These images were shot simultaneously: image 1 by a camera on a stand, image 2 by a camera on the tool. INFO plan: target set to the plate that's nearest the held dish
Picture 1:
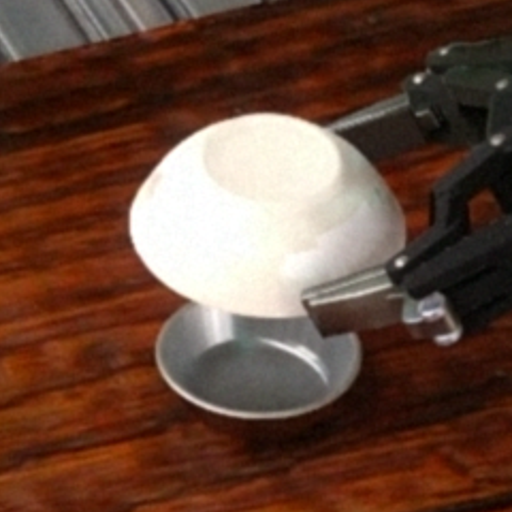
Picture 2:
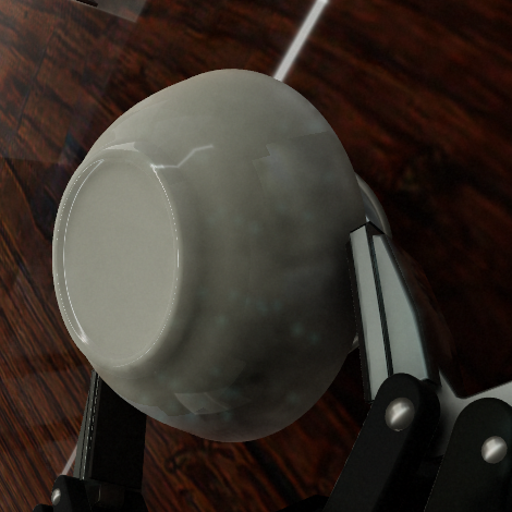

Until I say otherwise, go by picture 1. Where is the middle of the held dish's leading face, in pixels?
(267, 227)

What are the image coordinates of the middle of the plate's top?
(259, 349)

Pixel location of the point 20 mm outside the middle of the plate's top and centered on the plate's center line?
(260, 307)

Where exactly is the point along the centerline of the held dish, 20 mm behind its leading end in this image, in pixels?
(269, 185)

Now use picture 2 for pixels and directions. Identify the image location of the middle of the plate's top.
(292, 260)

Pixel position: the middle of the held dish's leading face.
(204, 256)

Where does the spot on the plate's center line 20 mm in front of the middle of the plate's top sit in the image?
(259, 260)

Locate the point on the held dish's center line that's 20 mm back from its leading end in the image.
(147, 257)

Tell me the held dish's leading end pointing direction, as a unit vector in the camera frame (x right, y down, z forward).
[0.72, -0.06, 0.69]

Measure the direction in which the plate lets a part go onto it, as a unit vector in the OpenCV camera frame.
[0.69, -0.05, 0.73]

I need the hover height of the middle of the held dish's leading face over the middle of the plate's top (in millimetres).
52.9

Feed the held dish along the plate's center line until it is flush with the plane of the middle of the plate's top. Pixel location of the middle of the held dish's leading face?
(305, 257)

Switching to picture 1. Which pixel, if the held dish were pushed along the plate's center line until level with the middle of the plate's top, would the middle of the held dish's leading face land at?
(264, 341)

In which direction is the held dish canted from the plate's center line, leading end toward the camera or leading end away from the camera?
Away

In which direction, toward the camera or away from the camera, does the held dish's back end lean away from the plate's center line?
Toward

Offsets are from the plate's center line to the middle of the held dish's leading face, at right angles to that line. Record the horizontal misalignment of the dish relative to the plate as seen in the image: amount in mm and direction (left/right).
1.7 mm right

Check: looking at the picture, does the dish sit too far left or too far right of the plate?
Too far right

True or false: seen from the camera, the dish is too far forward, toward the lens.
False

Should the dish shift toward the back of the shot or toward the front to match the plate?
Toward the front
